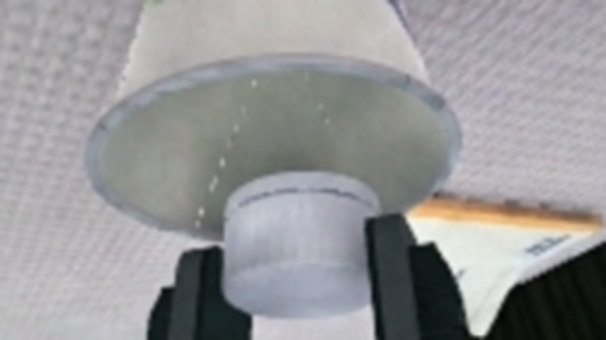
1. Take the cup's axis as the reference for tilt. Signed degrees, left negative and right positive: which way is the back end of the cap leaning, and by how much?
-2°
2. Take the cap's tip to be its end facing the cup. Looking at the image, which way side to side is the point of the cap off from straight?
Right
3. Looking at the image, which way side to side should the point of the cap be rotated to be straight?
Left
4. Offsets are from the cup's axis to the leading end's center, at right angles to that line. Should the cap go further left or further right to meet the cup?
left
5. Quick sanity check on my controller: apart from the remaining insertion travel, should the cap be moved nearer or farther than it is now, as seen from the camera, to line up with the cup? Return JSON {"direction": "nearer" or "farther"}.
{"direction": "nearer"}
